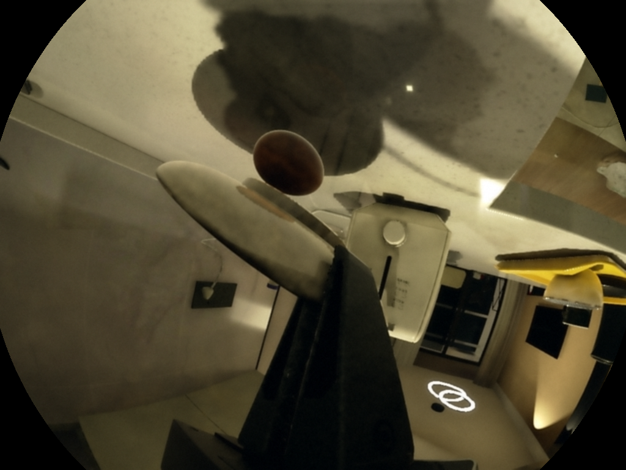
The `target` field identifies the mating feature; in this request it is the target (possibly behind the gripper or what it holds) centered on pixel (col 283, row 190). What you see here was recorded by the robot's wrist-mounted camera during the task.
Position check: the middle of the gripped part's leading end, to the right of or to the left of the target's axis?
right

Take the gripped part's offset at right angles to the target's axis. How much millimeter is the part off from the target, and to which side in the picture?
15 mm to the right

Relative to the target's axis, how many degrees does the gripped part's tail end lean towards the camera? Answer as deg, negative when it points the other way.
0

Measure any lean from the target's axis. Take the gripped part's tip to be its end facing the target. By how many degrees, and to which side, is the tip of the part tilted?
19° to the right
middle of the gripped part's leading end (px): x=297, y=216
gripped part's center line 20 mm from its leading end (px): x=280, y=239
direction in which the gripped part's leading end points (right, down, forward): [0.58, -0.81, 0.12]
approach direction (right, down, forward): [0.29, -0.96, 0.07]
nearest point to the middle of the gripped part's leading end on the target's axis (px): x=276, y=210
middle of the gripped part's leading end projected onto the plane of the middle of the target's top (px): x=303, y=196
